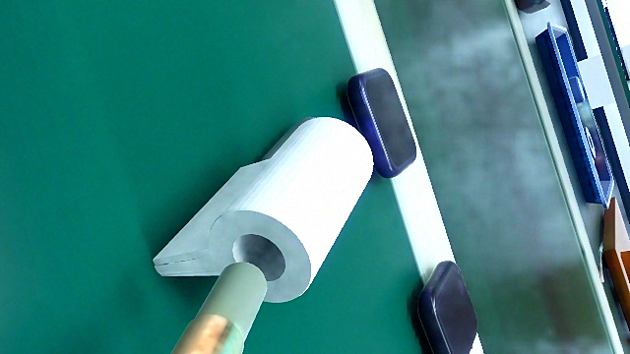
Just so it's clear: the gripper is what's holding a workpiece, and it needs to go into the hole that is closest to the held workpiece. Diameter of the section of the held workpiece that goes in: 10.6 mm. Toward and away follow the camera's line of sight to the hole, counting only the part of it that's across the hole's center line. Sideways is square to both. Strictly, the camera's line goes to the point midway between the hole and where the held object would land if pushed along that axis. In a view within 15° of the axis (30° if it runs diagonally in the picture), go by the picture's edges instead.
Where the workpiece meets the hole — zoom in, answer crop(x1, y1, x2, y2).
crop(180, 134, 400, 354)
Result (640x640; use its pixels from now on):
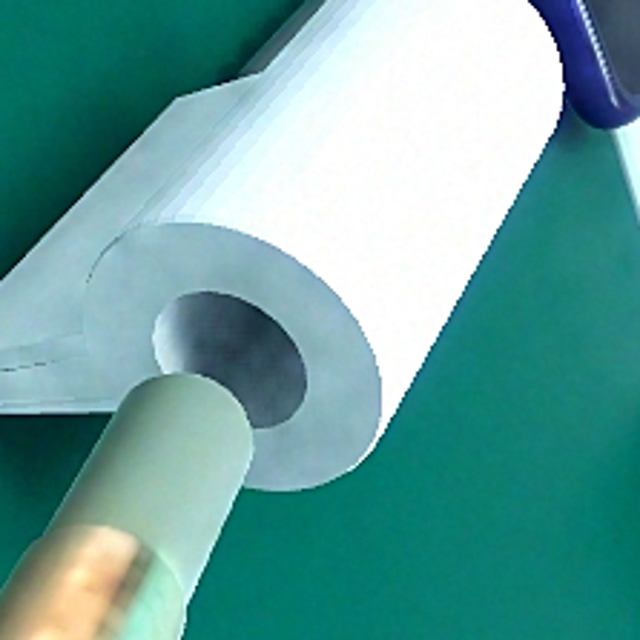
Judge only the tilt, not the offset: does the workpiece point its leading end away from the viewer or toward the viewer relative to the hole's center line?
away
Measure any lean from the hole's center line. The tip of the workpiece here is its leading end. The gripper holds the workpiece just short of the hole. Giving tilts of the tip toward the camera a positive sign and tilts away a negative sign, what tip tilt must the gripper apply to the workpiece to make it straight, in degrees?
+9°
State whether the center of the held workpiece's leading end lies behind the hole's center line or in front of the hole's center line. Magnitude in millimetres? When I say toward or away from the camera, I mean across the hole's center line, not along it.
in front, 3.5 mm
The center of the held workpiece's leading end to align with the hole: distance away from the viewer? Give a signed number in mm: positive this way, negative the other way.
3.5
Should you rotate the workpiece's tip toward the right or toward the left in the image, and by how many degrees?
Toward the right, 5°
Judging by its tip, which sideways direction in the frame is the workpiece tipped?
Left
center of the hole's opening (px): (229, 361)
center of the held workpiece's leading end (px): (190, 423)
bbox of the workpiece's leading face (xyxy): [123, 364, 258, 481]
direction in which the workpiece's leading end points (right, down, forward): [0.19, -0.42, 0.89]
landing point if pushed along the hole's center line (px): (252, 336)
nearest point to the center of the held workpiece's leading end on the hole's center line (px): (166, 448)
